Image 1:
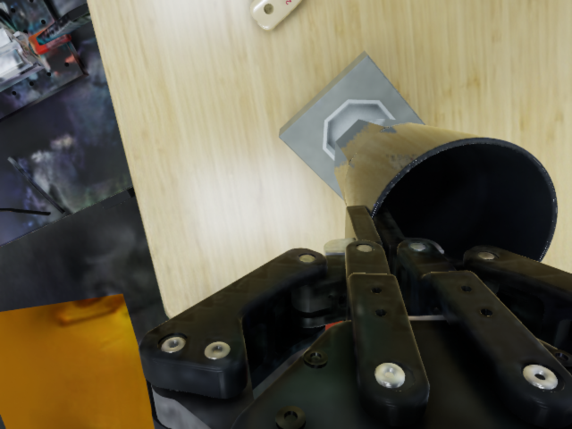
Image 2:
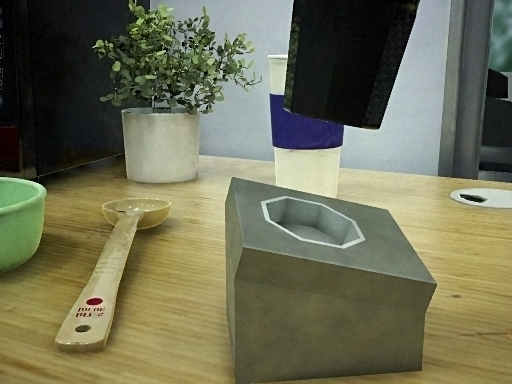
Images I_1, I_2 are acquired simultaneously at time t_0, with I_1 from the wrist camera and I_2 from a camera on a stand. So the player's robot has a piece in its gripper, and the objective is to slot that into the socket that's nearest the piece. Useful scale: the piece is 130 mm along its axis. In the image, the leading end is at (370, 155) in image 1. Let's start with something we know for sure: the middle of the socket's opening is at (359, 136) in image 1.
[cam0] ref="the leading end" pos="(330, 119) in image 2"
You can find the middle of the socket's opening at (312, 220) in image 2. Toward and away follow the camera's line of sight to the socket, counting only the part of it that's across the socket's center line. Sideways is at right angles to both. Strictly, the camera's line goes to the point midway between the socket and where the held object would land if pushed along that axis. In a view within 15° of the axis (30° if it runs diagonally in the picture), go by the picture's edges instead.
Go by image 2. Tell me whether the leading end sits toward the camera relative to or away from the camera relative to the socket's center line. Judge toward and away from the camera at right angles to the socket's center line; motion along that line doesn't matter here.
Away

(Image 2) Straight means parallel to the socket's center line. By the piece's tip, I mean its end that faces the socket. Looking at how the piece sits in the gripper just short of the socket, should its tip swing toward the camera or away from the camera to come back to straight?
Its tip should swing 10° away from the camera.

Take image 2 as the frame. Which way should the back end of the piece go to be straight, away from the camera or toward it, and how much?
Toward the camera, 10 degrees.

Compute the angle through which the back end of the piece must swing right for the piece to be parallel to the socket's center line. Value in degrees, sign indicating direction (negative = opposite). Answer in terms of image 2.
5
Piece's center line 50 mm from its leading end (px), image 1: (394, 177)
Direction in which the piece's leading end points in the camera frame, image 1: [-0.09, -0.38, 0.92]
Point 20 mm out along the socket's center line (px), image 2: (322, 189)
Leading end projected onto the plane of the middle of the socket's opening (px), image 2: (299, 214)
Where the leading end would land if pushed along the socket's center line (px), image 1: (359, 126)

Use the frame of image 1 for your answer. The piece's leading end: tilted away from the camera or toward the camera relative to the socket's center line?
Away

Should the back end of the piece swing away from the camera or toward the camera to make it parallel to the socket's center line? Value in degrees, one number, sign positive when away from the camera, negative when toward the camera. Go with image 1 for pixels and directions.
6
